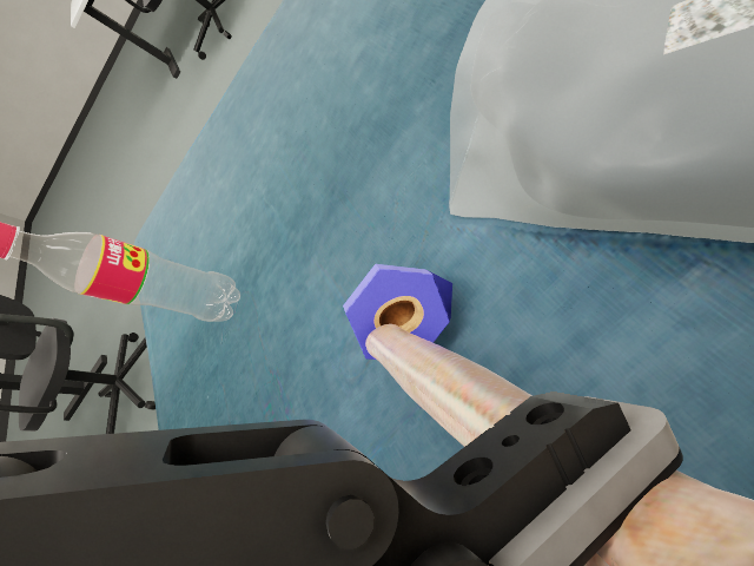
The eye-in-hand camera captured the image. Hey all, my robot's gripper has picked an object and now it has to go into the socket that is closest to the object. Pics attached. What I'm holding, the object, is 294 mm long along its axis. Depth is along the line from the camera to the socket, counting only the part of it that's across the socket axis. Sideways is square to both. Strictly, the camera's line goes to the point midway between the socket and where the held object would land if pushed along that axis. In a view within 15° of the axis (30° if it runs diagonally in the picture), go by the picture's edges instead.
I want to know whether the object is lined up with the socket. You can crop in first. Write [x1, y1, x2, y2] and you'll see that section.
[300, 260, 510, 470]
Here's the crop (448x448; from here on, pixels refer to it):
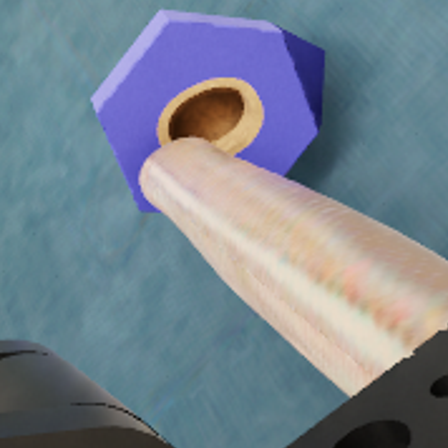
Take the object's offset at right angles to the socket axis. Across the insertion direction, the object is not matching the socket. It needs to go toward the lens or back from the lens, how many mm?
Toward the lens, 7.6 mm.
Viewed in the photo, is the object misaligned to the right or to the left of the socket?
Left
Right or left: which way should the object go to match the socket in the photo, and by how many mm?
Right, 16.9 mm
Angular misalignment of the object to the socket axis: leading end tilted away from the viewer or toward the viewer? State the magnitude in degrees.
away, 12 degrees
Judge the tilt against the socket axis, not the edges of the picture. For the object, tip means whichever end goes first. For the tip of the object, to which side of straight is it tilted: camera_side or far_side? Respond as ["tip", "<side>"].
["tip", "far_side"]
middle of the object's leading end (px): (180, 172)
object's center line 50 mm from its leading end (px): (212, 196)
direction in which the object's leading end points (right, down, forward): [-0.16, 0.00, 0.99]
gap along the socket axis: 4.1 mm
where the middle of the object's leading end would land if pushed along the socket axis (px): (177, 168)
